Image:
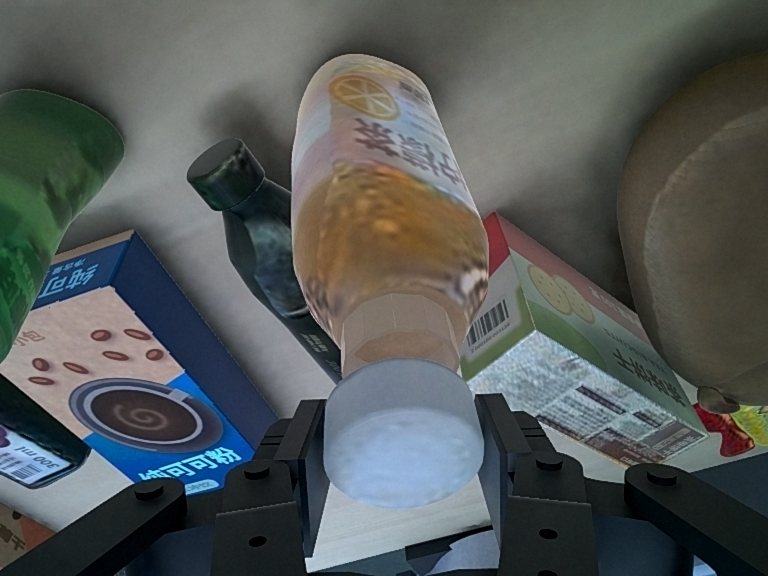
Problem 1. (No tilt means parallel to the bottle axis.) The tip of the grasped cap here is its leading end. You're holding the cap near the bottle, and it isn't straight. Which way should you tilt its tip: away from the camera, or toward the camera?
toward
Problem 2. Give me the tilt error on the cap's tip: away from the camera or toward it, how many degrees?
Away from the camera, 5°
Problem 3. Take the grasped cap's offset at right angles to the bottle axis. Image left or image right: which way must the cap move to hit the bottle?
Image right
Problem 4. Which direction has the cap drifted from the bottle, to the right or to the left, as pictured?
It has drifted to the left.
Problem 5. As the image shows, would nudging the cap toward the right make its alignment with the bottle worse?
No
